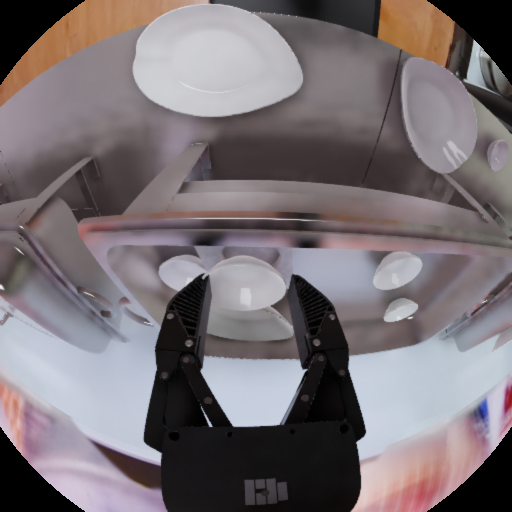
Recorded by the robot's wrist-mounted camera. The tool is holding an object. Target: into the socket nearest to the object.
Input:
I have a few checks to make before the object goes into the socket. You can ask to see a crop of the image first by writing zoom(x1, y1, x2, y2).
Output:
zoom(160, 200, 300, 340)
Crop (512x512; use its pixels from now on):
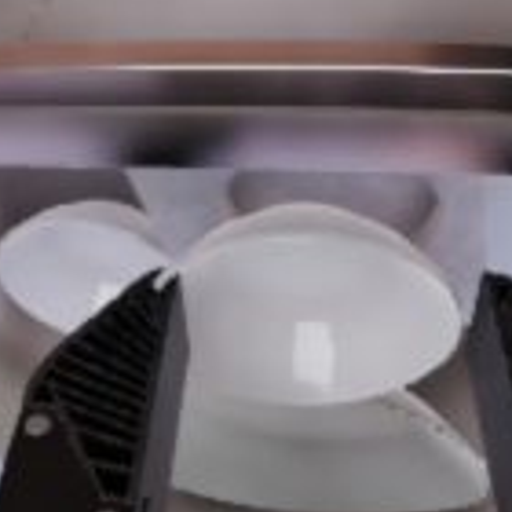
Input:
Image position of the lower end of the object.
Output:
(304, 250)
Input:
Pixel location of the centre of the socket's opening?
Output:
(330, 220)
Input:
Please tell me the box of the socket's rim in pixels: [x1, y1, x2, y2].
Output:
[219, 141, 442, 284]
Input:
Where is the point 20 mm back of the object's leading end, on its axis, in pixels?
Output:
(303, 321)
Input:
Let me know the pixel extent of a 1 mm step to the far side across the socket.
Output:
2.5
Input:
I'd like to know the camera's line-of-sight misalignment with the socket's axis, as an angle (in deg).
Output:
50 degrees
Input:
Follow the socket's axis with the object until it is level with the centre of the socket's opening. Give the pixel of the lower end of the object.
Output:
(308, 205)
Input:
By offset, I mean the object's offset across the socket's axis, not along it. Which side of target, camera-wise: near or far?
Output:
Near.
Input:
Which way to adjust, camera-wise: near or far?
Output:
Far.
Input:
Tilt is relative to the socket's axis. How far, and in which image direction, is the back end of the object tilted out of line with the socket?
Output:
3° to the right
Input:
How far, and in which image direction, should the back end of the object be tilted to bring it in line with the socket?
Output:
3° to the left
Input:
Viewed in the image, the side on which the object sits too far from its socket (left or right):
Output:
Left
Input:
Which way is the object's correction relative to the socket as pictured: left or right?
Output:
Right
